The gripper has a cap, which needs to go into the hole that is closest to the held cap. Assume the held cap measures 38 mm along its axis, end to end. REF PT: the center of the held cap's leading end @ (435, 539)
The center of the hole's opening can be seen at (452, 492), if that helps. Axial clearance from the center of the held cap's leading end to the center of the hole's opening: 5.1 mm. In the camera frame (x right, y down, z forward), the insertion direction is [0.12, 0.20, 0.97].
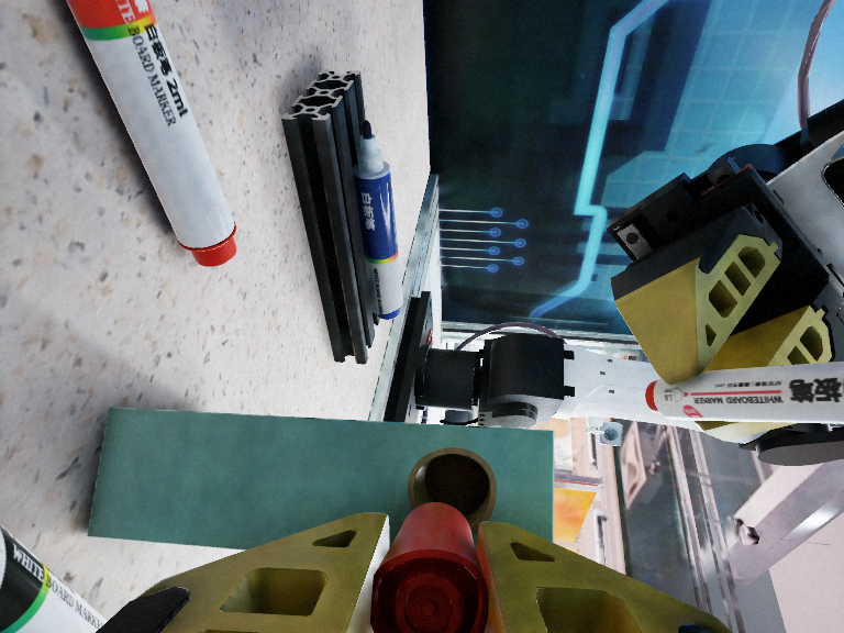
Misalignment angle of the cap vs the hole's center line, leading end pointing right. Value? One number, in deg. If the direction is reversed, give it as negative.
-4
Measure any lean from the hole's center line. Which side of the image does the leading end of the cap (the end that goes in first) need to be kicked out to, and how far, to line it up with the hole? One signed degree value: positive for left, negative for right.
-4°
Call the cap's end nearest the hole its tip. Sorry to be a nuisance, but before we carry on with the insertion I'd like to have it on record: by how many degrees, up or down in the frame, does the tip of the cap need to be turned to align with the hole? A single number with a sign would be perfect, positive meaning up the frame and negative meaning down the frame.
-3°
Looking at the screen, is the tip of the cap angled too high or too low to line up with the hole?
Too high
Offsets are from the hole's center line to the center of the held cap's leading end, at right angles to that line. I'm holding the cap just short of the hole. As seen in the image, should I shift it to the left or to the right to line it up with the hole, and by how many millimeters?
To the right, 3.2 mm
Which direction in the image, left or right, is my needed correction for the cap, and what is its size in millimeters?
Right, 3.2 mm
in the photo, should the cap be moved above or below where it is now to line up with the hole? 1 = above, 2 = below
1
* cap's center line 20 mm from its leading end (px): (432, 570)
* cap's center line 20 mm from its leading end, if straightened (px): (425, 563)
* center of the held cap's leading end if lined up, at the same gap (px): (450, 495)
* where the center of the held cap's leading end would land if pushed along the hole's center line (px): (438, 534)
